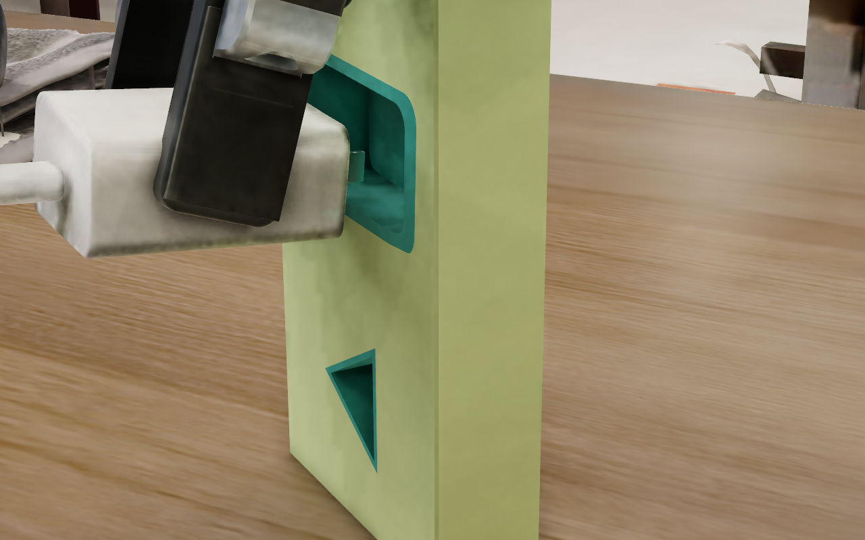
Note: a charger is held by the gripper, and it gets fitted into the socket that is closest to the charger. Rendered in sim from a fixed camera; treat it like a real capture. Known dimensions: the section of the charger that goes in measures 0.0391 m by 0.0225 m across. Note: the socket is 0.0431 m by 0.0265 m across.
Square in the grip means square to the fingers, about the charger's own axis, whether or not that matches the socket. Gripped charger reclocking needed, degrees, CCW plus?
+7°
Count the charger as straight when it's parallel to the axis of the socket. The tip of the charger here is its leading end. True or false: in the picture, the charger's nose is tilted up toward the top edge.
False
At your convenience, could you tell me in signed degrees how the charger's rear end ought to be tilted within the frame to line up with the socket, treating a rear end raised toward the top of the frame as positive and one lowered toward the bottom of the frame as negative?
-5°
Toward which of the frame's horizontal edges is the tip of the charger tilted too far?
Toward the bottom edge
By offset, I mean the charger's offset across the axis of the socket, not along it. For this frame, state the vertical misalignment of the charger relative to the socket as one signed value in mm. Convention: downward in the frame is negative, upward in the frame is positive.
-2.5 mm
